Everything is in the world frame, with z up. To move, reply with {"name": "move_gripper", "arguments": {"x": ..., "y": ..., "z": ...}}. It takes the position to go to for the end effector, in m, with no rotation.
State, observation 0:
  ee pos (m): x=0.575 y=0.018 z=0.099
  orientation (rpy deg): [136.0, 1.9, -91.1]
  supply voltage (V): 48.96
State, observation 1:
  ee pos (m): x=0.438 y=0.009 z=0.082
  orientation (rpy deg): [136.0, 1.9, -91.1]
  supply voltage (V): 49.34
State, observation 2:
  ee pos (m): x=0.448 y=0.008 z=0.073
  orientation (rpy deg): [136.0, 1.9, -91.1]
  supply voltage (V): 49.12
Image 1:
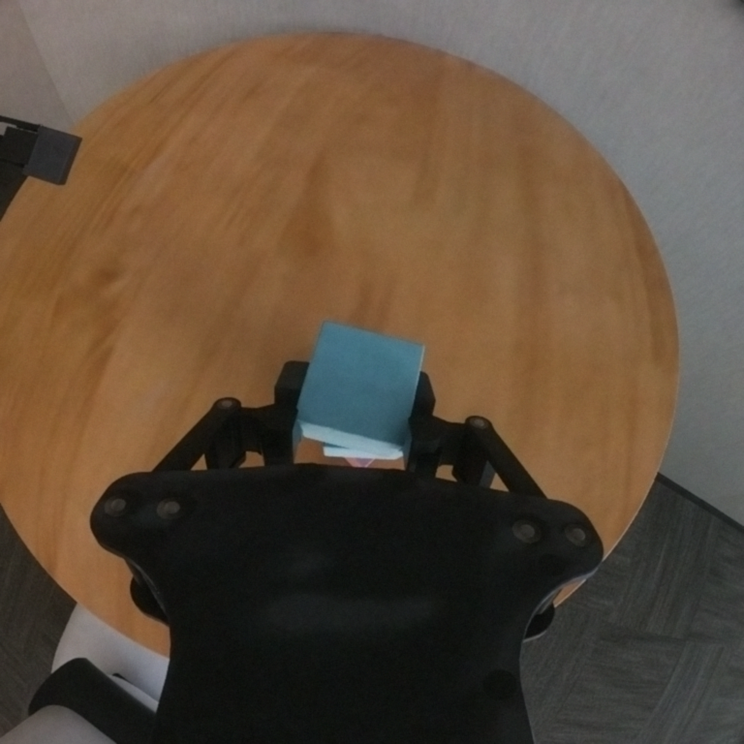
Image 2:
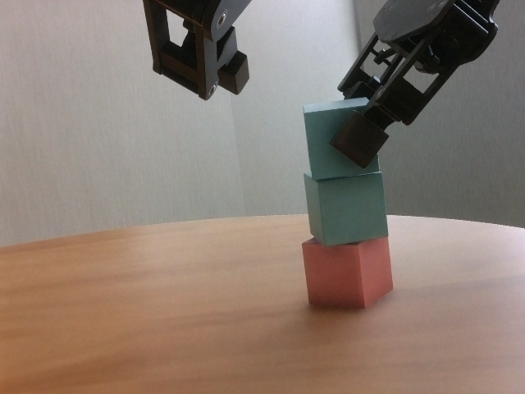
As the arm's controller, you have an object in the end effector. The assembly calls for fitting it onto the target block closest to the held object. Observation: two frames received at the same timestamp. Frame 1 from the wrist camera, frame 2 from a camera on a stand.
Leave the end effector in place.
{"name": "move_gripper", "arguments": {"x": 0.448, "y": 0.008, "z": 0.073}}
